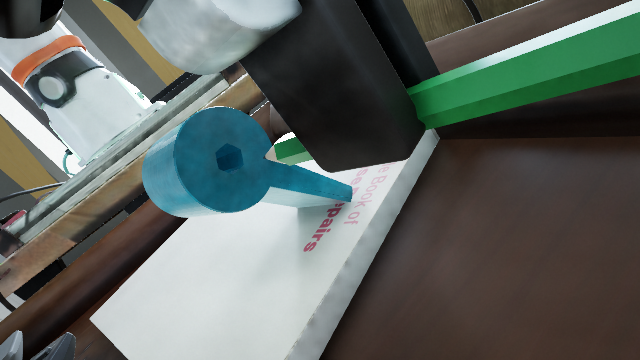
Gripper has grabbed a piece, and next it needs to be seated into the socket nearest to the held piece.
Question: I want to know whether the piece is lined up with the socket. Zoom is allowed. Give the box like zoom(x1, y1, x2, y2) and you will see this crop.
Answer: zoom(170, 70, 330, 230)
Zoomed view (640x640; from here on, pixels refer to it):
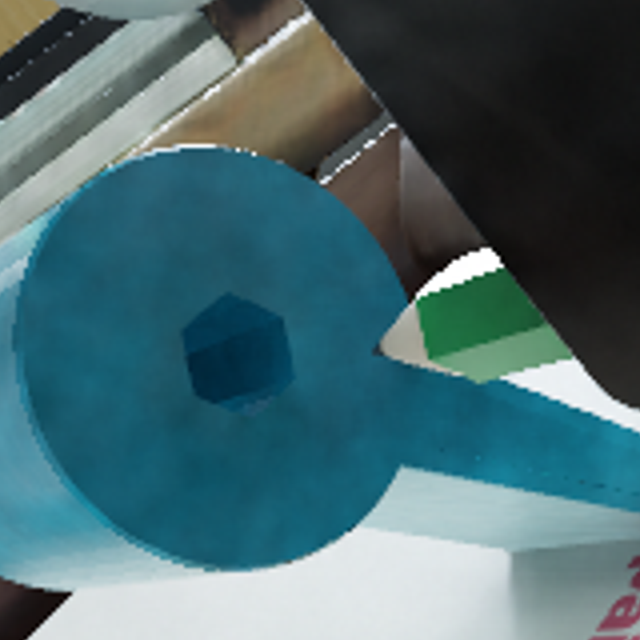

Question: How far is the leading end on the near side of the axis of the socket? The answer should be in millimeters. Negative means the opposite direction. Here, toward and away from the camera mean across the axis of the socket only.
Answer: -6.0

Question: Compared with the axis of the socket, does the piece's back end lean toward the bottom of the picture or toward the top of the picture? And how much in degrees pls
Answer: 0°
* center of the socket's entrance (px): [239, 355]
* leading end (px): [374, 351]
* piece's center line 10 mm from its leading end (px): [453, 326]
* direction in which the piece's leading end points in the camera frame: [-0.63, 0.12, 0.77]
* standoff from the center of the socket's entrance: 7.1 mm
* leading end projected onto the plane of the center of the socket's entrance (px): [325, 367]
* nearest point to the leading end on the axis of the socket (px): [286, 337]
